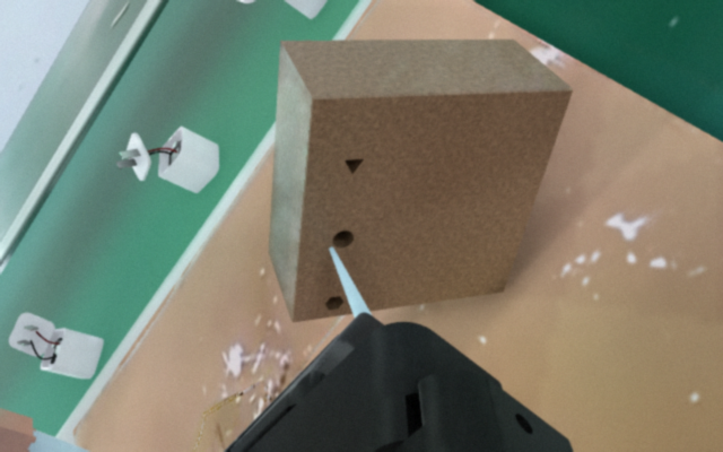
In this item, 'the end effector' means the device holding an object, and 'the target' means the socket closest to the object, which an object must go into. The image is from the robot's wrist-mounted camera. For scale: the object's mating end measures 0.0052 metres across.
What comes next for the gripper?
Swing the object's rear end 5° nearer to the camera, pivoting on its leading end. Move the object 4 mm to the right. Then push it straight in.
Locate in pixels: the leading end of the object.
(331, 248)
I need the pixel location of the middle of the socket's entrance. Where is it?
(343, 239)
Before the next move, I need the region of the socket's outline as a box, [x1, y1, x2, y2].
[332, 230, 353, 248]
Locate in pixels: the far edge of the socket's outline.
(346, 246)
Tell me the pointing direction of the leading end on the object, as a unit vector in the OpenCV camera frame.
[-0.35, -0.66, 0.67]
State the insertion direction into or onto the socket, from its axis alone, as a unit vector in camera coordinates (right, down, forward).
[-0.31, -0.60, 0.73]
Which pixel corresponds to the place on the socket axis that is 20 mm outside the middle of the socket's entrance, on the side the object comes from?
(364, 283)
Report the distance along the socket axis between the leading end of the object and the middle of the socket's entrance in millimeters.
1 mm
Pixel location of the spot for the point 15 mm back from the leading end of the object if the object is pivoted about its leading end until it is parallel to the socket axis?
(345, 281)
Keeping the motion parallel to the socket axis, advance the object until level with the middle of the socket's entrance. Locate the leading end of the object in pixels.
(330, 246)
